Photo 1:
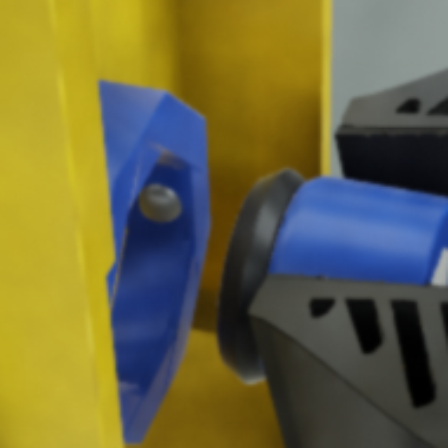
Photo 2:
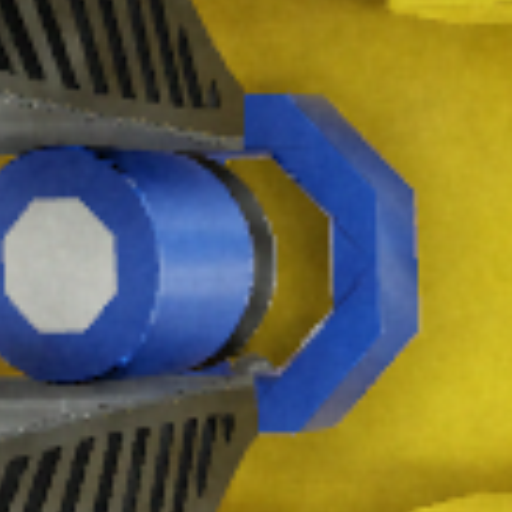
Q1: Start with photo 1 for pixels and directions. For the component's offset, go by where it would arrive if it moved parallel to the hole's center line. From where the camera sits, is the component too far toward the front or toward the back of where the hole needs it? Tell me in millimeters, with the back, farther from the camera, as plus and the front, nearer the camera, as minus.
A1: -3 mm
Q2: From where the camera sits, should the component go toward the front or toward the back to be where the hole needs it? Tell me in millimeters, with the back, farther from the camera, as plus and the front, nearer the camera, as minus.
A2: +3 mm
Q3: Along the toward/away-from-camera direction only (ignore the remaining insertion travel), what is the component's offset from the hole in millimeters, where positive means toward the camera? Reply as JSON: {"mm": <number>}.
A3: {"mm": 3}
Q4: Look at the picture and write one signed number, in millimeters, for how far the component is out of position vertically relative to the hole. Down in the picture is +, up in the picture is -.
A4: -2 mm
